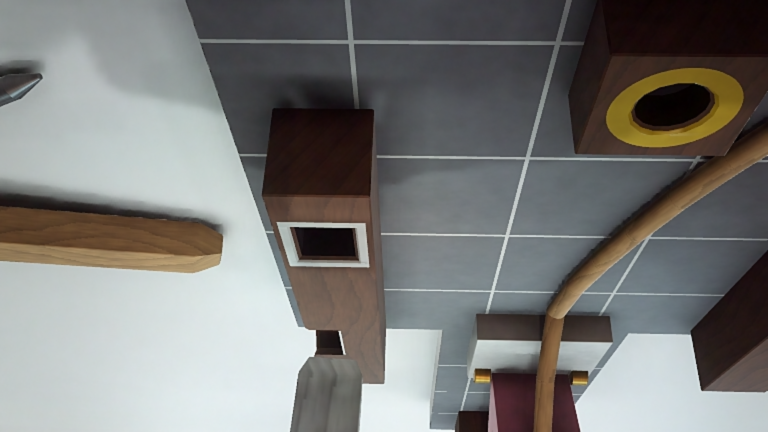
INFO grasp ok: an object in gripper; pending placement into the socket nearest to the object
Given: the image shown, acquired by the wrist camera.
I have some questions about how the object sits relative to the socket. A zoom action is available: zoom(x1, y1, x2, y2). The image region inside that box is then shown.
zoom(160, 62, 530, 432)
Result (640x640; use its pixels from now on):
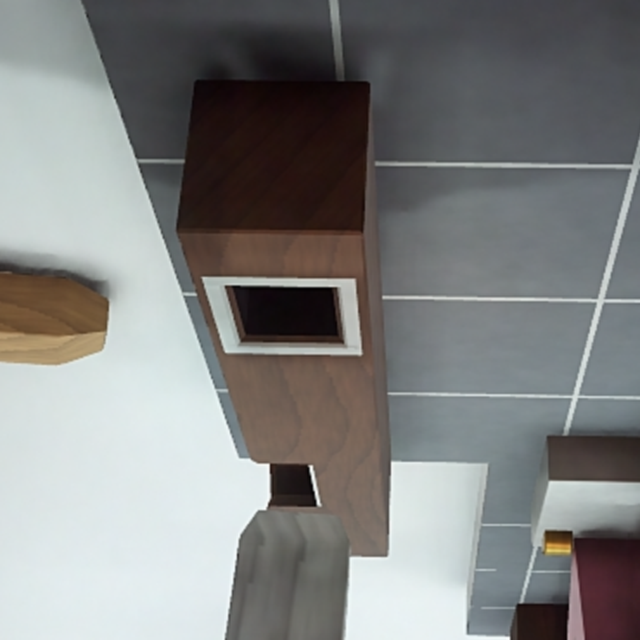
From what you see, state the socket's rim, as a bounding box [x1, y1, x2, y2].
[225, 287, 342, 345]
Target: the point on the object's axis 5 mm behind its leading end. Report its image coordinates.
(293, 586)
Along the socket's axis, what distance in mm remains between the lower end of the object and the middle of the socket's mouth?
25.4 mm
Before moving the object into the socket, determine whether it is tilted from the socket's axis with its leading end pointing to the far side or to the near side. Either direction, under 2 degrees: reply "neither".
Far side
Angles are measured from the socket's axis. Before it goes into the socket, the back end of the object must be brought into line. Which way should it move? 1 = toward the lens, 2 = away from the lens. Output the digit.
2
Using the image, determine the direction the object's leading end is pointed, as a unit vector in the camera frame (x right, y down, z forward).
[0.05, -0.76, 0.64]
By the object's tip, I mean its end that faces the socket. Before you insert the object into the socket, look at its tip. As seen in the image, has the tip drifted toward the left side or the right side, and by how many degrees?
The right side, 2 degrees
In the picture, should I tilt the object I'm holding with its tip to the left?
Yes
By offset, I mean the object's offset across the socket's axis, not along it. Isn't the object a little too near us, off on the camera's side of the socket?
Yes
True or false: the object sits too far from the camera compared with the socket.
False
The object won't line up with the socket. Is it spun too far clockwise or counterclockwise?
It's spun 3° too far clockwise.
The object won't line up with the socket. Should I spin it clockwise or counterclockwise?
Spin it 3° counterclockwise.
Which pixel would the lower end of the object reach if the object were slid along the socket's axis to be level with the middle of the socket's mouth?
(314, 299)
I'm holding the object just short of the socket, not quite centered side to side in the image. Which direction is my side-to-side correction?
Leftward.
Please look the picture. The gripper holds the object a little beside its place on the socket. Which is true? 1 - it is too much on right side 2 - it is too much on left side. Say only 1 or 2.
1
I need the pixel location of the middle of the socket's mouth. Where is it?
(286, 318)
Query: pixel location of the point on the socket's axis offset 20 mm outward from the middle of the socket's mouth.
(272, 497)
